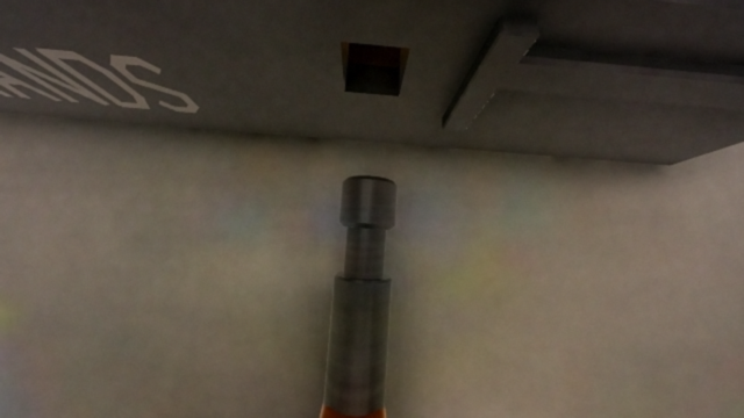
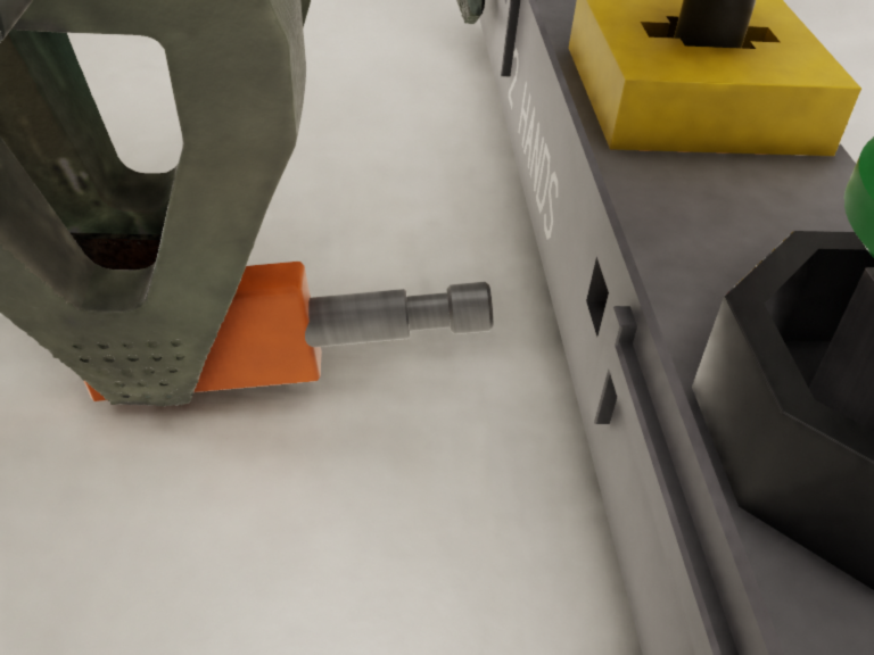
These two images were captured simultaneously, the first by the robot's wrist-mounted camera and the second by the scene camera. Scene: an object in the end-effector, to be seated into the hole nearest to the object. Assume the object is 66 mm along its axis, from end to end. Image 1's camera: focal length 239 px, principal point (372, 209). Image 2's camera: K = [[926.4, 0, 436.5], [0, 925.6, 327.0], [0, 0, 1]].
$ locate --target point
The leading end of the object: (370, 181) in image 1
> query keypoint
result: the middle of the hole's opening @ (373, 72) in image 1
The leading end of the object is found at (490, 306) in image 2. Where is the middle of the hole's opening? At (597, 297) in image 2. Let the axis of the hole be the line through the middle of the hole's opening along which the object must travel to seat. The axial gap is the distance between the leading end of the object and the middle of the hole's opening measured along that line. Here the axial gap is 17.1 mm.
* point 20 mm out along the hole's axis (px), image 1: (364, 197)
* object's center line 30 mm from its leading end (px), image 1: (354, 405)
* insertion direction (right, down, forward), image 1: [0.06, -0.97, 0.23]
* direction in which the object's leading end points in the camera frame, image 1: [0.07, -0.99, 0.10]
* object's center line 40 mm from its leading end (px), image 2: (240, 329)
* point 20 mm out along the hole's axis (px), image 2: (473, 296)
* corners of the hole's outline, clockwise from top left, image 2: (596, 255), (608, 292), (597, 338), (586, 301)
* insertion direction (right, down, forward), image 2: [1.00, 0.00, 0.09]
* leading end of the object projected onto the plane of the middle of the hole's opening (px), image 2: (596, 306)
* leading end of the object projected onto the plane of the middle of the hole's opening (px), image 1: (376, 80)
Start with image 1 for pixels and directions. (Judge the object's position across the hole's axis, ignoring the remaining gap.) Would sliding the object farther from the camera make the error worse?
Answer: Yes
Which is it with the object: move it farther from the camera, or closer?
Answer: Move it closer to the camera, 1.5 mm.
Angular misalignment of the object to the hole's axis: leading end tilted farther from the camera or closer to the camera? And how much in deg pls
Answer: closer, 7 deg
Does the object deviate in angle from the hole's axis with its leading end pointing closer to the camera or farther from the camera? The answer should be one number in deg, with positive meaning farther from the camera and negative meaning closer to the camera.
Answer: -7
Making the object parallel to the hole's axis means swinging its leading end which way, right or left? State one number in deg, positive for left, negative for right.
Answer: 0
